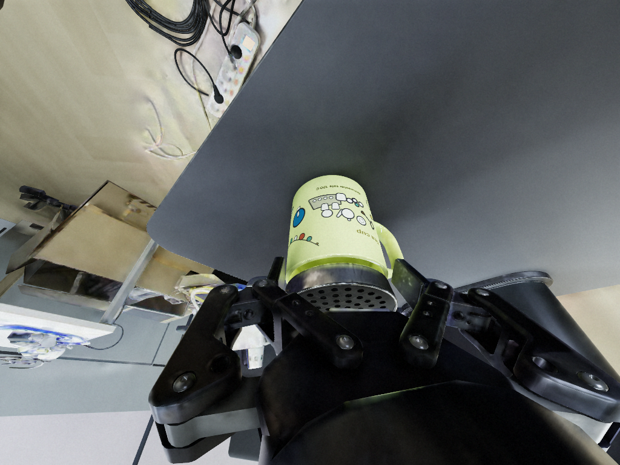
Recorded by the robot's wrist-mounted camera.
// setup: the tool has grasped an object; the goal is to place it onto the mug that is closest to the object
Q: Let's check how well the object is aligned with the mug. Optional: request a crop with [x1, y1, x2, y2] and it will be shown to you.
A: [270, 180, 450, 360]
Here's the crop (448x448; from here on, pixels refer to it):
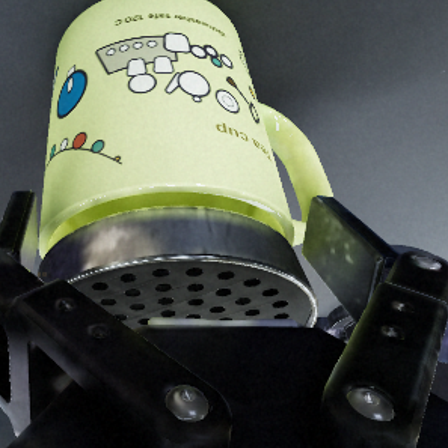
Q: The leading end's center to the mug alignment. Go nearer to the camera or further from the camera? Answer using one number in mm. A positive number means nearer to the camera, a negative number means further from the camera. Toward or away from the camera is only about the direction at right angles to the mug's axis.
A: 4
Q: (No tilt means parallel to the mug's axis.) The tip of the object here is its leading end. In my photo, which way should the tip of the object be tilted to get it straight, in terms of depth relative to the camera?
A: Toward the camera
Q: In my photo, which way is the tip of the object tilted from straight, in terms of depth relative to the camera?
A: Away from the camera
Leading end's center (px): [164, 277]
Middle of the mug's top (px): [165, 254]
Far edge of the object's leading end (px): [169, 328]
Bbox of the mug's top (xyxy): [39, 185, 296, 301]
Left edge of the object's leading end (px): [40, 286]
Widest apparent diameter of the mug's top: 257 px
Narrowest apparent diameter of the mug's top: 114 px
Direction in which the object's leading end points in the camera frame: [-0.01, -0.72, 0.70]
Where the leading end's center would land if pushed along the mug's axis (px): [163, 259]
